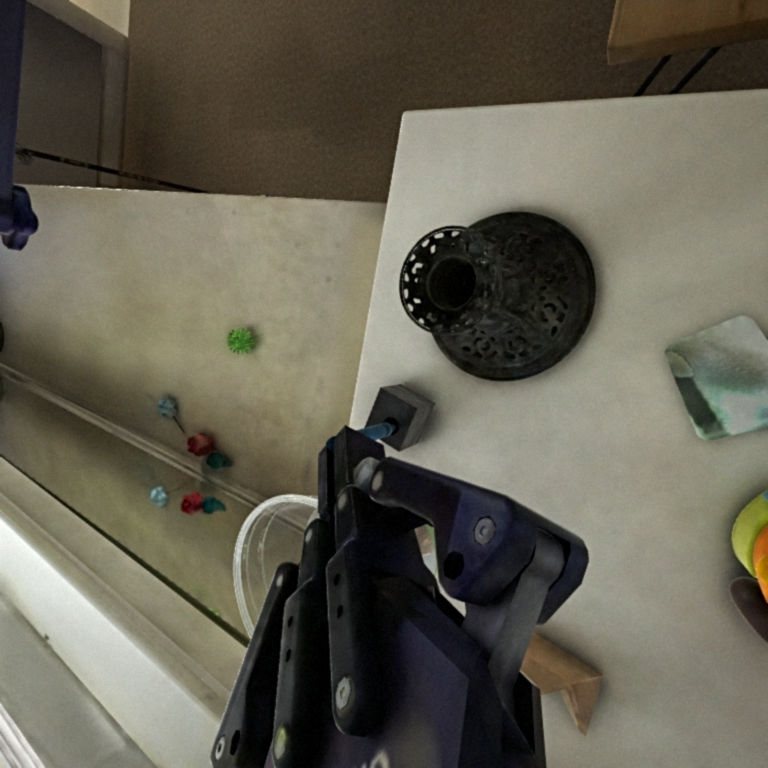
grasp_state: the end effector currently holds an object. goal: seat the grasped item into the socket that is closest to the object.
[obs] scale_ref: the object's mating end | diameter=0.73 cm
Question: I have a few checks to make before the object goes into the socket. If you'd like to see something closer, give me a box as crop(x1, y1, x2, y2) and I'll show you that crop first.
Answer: crop(340, 390, 440, 490)
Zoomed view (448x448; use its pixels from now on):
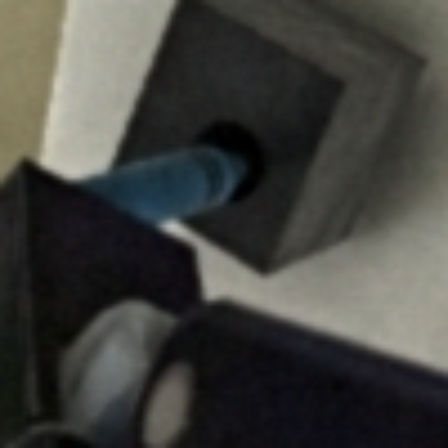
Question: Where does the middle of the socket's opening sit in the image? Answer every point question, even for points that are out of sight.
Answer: (226, 161)
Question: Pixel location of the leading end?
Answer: (236, 167)
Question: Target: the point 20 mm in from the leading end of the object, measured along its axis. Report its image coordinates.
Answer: (186, 182)
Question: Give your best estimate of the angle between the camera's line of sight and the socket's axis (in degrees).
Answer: 31°
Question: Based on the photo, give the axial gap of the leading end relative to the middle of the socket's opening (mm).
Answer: 0 mm
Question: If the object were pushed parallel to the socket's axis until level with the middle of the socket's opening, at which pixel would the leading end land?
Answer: (237, 166)
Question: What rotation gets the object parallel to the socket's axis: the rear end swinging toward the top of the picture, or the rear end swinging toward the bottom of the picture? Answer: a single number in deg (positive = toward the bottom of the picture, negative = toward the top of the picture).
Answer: 0
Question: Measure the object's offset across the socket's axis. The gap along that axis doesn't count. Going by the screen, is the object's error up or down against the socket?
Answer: The error is down on the screen.
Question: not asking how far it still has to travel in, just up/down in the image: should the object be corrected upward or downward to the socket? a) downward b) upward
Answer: b
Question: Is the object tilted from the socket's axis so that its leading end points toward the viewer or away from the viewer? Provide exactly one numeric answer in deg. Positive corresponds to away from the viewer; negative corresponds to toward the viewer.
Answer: +11
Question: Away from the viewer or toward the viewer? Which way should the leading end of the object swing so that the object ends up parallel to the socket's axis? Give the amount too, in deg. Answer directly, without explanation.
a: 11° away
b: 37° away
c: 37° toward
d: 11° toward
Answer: d
